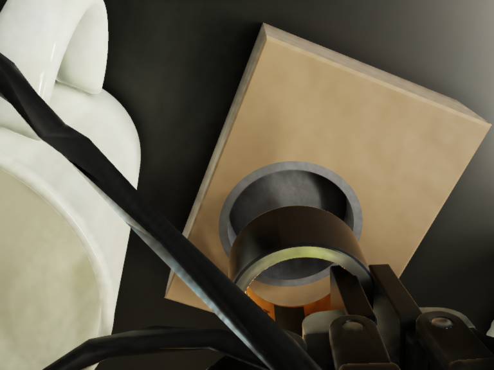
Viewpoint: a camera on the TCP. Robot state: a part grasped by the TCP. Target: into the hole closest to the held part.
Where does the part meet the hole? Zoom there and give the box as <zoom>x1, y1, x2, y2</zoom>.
<zoom>170, 120, 420, 370</zoom>
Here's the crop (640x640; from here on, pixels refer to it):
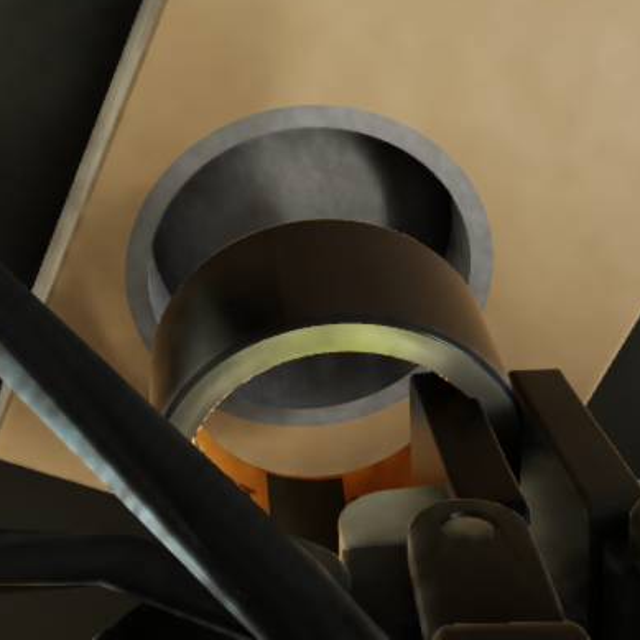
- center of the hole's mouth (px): (309, 276)
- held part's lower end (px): (318, 366)
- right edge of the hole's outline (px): (471, 250)
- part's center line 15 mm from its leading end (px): (328, 431)
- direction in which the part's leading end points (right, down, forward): [0.00, -0.42, 0.91]
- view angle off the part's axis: 34 degrees
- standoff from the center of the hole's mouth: 18.8 mm
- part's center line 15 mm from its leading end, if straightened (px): (328, 430)
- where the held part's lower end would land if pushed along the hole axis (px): (307, 298)
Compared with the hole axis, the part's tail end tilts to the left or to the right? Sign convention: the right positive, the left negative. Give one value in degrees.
0
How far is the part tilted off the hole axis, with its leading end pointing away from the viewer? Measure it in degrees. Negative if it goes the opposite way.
-1
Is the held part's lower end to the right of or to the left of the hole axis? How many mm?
left, 0.8 mm
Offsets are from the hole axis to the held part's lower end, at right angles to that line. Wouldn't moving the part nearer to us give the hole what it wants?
Yes
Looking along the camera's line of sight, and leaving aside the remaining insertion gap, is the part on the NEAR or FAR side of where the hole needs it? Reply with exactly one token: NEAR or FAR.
FAR
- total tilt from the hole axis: 1 degree
